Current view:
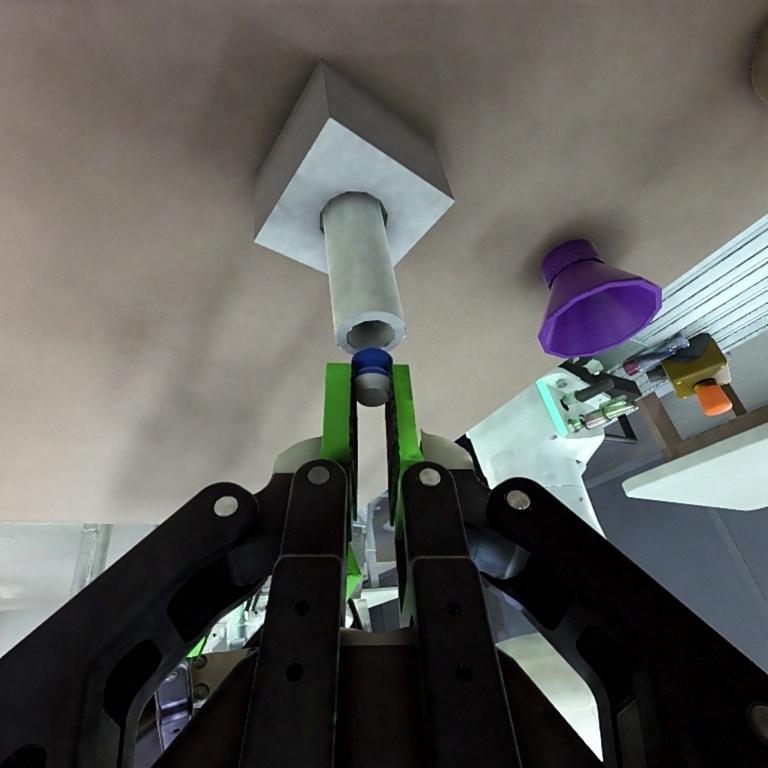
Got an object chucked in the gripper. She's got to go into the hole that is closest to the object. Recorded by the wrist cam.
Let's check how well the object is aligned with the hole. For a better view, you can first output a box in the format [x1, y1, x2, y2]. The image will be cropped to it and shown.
[300, 280, 440, 420]
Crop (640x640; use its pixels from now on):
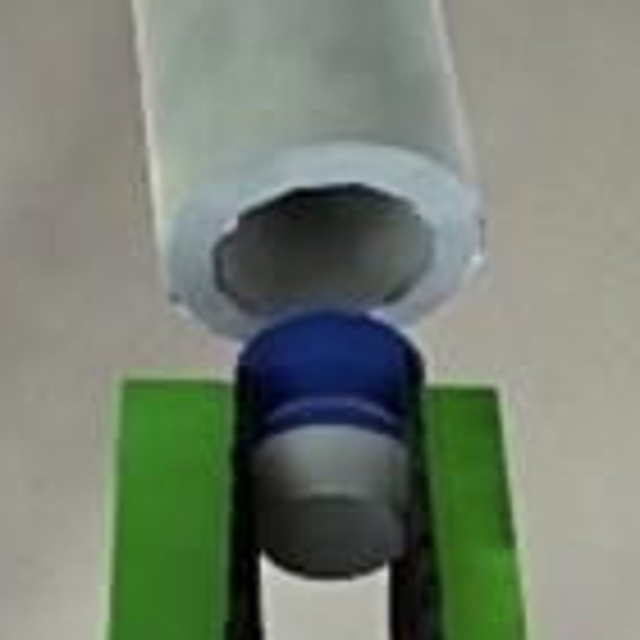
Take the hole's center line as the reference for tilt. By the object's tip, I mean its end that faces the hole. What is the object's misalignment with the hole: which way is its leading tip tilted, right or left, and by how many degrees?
Right, 6 degrees
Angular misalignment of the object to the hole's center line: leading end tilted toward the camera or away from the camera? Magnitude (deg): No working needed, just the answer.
away, 6°
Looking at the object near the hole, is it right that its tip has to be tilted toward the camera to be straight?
Yes
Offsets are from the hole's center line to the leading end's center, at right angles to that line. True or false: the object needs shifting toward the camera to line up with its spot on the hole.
True
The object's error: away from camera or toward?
Away from the camera.
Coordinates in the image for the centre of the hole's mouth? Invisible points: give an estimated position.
(325, 257)
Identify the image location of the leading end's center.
(330, 350)
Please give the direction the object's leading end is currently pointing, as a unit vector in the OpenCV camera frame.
[-0.02, -0.79, 0.62]
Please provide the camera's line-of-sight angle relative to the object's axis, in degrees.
48°
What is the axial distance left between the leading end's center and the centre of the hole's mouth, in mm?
4.0 mm
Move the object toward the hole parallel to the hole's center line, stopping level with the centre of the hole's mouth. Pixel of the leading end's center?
(323, 304)
